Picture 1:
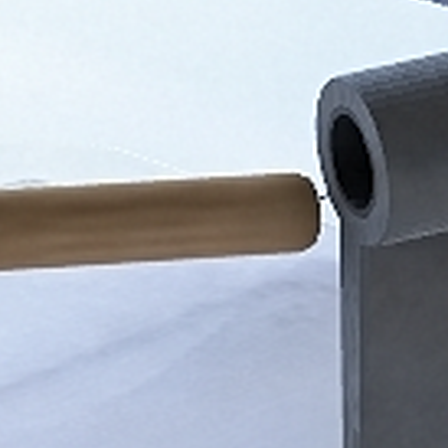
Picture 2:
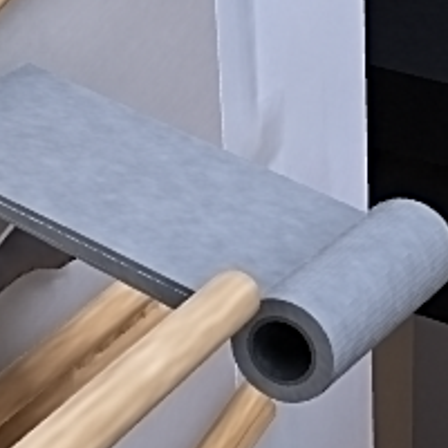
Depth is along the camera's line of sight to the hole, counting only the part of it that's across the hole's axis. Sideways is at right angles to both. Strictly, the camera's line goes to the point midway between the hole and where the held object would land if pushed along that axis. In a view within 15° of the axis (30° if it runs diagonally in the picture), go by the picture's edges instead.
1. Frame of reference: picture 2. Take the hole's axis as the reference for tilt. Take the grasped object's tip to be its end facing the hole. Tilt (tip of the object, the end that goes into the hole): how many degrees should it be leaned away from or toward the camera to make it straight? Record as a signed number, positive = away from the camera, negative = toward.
-9°
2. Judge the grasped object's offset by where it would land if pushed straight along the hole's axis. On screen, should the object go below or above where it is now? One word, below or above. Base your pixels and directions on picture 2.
below
